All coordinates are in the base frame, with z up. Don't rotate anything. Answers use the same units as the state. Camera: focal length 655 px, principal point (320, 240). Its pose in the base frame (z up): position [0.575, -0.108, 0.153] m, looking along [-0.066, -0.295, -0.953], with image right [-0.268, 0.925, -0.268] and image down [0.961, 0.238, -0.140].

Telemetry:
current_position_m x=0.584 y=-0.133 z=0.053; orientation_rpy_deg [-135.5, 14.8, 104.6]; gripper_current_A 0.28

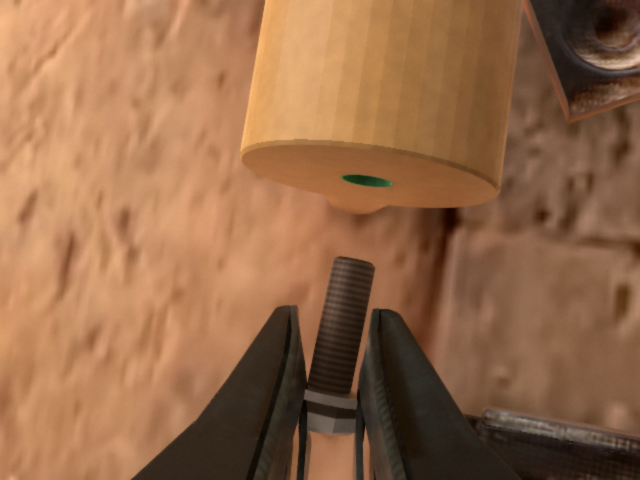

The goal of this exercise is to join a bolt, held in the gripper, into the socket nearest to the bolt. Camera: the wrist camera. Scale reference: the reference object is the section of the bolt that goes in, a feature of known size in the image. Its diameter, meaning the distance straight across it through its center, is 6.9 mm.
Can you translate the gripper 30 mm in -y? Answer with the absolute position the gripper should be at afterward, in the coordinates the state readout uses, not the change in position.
x=0.584 y=-0.163 z=0.053
